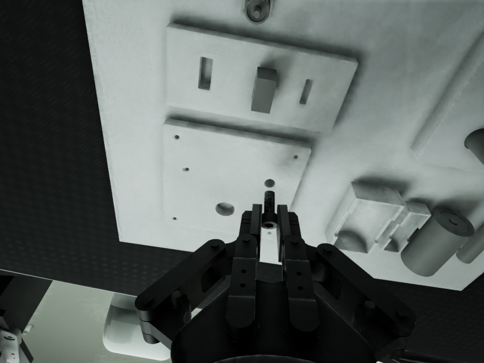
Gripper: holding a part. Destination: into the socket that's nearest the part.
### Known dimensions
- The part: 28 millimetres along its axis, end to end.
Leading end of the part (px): [269, 192]
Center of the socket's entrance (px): [269, 183]
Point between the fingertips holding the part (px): [269, 220]
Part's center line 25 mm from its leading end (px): [269, 222]
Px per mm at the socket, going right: 1.2
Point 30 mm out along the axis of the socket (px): [270, 209]
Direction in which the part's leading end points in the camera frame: [0.06, -0.82, 0.57]
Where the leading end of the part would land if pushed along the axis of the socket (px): [269, 178]
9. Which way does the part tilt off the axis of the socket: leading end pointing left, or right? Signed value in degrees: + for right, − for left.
1
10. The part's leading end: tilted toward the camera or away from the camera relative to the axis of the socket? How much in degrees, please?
Toward, 14°
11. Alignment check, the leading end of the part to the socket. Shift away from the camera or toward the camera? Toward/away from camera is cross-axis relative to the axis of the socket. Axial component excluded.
Away
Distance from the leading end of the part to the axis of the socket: 4.8 mm
